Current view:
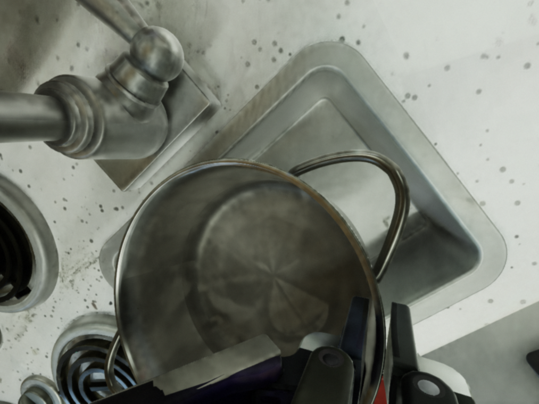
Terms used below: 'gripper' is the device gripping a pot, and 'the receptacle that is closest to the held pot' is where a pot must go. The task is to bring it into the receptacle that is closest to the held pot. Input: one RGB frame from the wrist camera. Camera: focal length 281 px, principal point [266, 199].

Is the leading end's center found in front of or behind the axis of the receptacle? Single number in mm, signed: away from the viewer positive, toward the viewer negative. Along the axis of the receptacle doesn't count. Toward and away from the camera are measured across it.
-6.5
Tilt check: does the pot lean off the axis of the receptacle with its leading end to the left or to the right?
Right
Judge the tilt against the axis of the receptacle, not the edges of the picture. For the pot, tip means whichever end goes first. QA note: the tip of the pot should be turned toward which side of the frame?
Left
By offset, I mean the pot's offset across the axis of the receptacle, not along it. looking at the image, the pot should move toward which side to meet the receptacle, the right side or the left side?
the left side
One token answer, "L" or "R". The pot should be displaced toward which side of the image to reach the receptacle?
L
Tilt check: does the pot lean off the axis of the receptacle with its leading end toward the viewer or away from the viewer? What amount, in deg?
Away, 10°
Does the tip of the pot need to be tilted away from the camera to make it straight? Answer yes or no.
no
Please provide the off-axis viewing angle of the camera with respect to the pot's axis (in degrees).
26°
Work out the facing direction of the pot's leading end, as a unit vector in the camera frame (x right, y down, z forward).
[0.40, 0.00, 0.92]
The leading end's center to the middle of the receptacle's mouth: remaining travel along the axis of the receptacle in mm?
26.2 mm
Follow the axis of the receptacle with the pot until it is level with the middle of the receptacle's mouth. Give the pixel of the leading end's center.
[280, 256]
